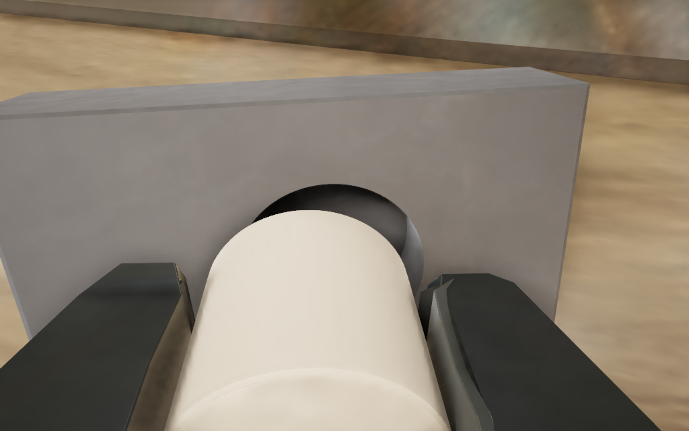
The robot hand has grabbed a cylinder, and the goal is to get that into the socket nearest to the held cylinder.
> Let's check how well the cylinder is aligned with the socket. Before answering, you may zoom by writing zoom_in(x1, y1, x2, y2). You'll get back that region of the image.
zoom_in(140, 21, 550, 431)
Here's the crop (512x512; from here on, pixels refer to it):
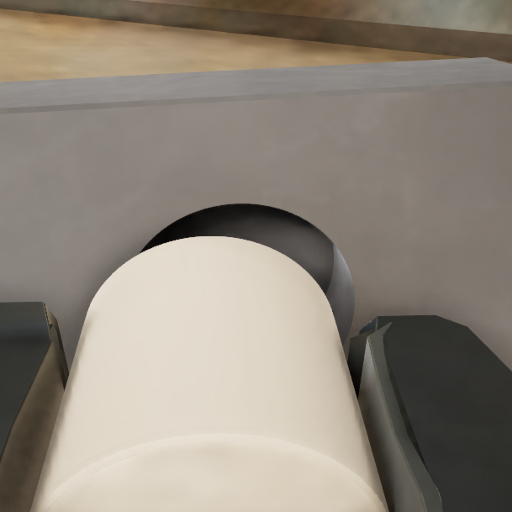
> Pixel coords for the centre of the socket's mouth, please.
(239, 311)
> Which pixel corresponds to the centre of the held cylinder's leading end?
(211, 342)
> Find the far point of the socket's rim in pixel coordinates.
(246, 407)
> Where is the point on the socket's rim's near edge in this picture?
(232, 201)
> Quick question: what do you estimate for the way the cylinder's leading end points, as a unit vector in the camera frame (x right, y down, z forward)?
[-0.06, -0.46, 0.88]
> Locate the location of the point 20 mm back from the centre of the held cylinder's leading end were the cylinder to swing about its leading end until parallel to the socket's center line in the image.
(214, 458)
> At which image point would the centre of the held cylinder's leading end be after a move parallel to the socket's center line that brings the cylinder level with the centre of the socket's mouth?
(209, 298)
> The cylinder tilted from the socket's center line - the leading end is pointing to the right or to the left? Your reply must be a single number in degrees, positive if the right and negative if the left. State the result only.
1
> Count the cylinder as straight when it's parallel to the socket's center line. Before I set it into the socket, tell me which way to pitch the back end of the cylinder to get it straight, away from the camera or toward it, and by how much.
Toward the camera by 5°
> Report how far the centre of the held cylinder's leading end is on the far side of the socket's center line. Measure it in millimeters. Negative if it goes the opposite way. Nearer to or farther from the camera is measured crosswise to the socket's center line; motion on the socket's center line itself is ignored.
-2.5
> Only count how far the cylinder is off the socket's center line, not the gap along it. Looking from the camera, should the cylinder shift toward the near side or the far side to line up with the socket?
Far side
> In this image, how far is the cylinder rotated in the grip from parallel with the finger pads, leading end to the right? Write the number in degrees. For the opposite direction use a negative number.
0
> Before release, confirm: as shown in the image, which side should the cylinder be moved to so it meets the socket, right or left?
Right
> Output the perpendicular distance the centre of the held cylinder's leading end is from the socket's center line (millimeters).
4.7 mm
